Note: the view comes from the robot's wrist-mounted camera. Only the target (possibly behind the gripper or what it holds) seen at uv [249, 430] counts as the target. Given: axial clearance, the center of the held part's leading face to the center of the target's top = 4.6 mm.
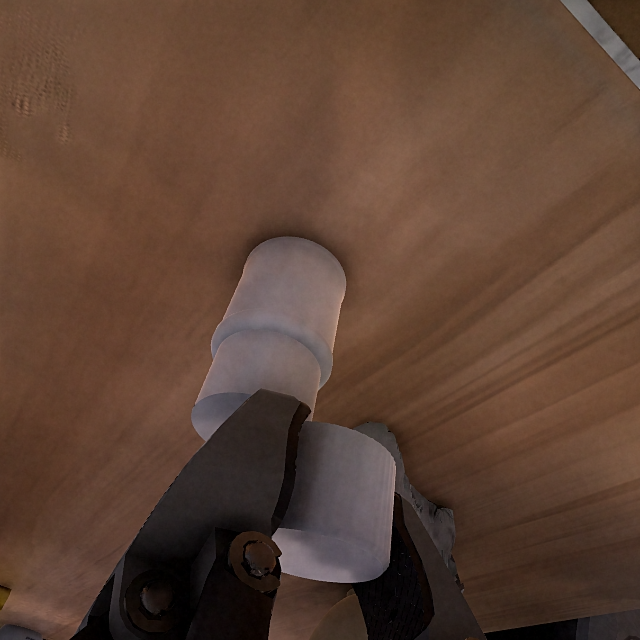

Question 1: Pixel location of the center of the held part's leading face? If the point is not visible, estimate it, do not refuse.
(324, 459)
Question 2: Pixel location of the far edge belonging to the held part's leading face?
(314, 486)
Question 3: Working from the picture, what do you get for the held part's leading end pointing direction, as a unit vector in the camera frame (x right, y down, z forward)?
[0.17, -0.72, 0.67]
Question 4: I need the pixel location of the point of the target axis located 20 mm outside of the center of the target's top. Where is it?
(227, 501)
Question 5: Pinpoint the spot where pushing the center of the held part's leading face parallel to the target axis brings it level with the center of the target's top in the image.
(326, 443)
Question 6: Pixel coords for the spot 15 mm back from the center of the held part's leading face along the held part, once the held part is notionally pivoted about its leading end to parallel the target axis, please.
(315, 515)
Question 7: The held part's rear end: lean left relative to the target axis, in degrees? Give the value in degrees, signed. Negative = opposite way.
1
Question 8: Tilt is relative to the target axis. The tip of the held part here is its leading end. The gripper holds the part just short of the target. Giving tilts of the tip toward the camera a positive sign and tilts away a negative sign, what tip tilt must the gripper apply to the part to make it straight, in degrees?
-4°
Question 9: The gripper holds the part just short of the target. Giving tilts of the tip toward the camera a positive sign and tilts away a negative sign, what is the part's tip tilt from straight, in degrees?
+4°
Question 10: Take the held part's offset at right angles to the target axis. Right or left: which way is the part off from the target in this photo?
It's off to the right.
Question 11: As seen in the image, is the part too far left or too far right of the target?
Too far right
